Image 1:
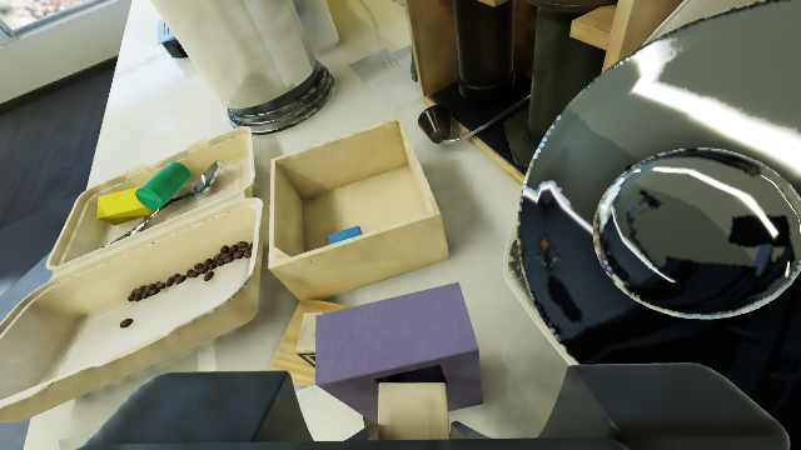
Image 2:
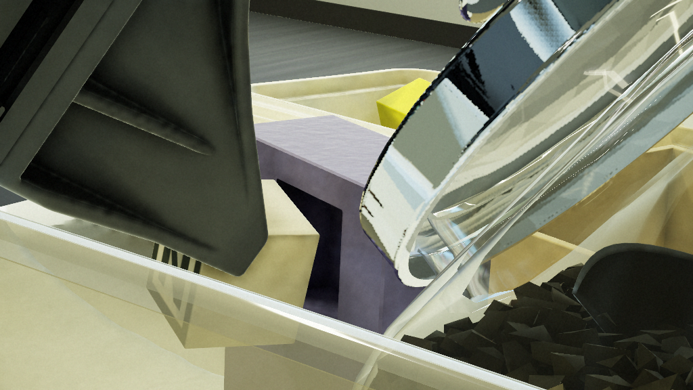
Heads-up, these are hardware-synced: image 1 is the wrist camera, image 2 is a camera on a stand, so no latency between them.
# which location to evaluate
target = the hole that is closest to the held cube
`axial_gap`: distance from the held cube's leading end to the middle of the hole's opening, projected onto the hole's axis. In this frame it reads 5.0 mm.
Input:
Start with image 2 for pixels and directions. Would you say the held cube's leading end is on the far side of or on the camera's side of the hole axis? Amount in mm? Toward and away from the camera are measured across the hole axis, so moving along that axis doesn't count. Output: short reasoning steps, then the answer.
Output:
Image 2: leading end at (284, 260), hole at (306, 254)
Image 1: leading end at (411, 394), hole at (412, 381)
Let g be the gap along the axis, d the offset away from image 2's camera, and s the offset downward in image 2
s ≈ 0.7 mm
In image 2 it looks 5.5 mm out along the axis: 0.85 g + 0.53 d = 5.5
In image 1 it looks -1.6 mm across the axis (right is positive): -0.87 d + 0.49 s = -1.6
Solving: g = 5.1 mm, d = 2.2 mm
Answer: Far side, 2.2 mm
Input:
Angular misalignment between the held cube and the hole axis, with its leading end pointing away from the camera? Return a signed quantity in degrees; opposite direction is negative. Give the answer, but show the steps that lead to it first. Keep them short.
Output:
If it were straight, the held cube would be seen about 59° from end-on
It's seen about 64° from end-on
Its back end leans 64 - 59 = 5° away from the camera, so its leading end points towards the camera
Answer: -5
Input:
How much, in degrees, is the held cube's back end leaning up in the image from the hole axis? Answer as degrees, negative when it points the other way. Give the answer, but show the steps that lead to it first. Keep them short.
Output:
Leading end at (284, 260)
20 mm back along its center line: (211, 262)
If it were straight, that would be at (215, 272)
The difference has a component of 10.7 px up in the image
At about 4.12 px/mm, that's 10.7 / 4.12 = 2.6 mm
Its back end leans asin(2.6 / 20) = 7° that way, so its leading end points down in the image
Answer: 7
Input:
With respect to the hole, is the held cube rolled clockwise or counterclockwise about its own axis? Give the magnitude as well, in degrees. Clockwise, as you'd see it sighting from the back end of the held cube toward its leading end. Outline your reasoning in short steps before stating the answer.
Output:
Across its leading end, its midline runs from (272, 313) to (297, 205)
Matched to the hole, that would run from (277, 319) to (292, 200)
So it's rolled about 12° clockwise
Answer: Clockwise, 12 deg
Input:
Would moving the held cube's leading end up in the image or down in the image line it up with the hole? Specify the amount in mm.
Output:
Up, 0.7 mm
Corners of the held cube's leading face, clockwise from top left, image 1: (379, 382), (445, 382), (439, 404), (381, 404)
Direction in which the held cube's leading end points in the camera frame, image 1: [0.00, -0.72, 0.69]
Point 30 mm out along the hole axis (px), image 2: (201, 271)
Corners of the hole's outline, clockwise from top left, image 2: (276, 178), (342, 209), (336, 333), (272, 296)
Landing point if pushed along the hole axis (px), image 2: (301, 257)
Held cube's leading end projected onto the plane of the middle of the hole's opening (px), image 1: (409, 383)
